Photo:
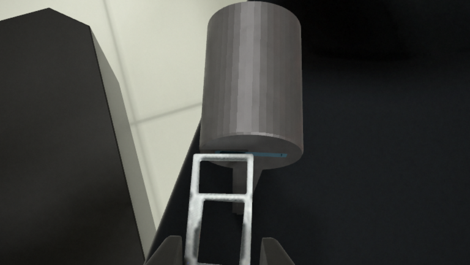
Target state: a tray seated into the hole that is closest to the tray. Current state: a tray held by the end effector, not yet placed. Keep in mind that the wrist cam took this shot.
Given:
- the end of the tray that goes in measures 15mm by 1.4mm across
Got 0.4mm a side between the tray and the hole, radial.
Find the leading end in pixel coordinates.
(223, 153)
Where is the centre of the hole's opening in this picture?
(251, 153)
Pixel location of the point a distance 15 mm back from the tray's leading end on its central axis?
(220, 215)
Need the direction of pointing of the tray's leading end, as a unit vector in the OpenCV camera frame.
[0.04, -0.93, 0.35]
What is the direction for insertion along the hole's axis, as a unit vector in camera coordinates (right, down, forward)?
[0.04, -0.92, 0.38]
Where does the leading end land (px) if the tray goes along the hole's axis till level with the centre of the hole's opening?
(223, 145)
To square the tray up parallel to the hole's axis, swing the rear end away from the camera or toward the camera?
Toward
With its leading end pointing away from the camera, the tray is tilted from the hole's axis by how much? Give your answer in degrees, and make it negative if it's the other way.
-2
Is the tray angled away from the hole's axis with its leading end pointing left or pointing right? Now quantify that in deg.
0°
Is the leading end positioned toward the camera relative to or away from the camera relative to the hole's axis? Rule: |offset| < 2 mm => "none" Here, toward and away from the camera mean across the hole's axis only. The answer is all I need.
Toward
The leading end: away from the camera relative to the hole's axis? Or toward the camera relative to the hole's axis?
Toward
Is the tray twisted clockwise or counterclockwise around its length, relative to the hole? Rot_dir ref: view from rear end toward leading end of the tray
Counterclockwise
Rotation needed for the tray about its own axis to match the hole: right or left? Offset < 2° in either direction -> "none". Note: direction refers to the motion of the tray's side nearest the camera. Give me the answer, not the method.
Right
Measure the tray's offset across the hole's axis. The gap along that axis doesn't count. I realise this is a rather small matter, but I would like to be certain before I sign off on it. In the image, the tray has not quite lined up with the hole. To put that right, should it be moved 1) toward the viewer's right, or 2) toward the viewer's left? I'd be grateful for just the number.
1
